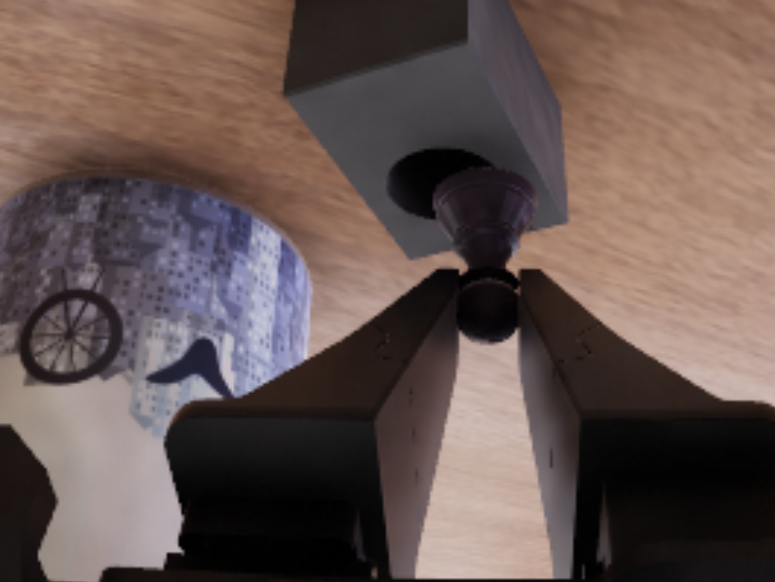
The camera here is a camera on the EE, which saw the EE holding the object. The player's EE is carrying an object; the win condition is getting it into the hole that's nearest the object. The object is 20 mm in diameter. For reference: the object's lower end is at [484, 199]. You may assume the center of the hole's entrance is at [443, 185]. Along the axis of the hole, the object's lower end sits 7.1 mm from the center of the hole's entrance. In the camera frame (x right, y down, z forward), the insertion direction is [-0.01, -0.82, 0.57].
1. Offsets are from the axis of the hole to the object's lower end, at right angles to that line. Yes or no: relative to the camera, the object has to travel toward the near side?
No
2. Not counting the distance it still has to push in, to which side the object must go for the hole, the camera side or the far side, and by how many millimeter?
To the far side, 4.5 mm.
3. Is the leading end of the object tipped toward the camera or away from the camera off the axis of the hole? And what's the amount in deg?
Away, 1°
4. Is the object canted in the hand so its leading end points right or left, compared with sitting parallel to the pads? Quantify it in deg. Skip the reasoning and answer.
Left, 2°
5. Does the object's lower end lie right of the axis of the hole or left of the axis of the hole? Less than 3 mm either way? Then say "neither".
Right
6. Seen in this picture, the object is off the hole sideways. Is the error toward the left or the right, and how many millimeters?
Toward the right, 8.1 mm
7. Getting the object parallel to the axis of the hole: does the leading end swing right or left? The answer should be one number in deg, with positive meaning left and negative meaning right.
0
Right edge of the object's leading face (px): [536, 199]
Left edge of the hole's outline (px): [385, 185]
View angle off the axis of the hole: 51°
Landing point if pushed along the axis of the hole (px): [484, 170]
